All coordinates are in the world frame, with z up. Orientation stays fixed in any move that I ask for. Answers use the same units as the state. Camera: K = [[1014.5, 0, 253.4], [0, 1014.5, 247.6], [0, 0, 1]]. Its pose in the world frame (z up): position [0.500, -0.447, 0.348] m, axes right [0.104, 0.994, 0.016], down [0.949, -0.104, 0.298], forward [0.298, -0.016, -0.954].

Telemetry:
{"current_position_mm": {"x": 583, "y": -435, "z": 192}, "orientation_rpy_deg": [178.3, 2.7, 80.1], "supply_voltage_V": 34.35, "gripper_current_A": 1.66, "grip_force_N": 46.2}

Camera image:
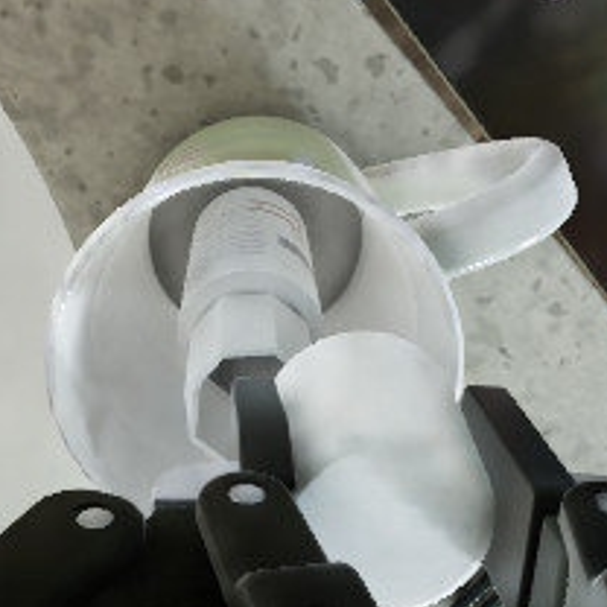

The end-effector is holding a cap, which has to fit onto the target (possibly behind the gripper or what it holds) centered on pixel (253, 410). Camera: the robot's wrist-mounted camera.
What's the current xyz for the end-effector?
{"x": 583, "y": -435, "z": 192}

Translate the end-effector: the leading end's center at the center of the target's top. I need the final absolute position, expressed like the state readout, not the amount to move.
{"x": 591, "y": -454, "z": 169}
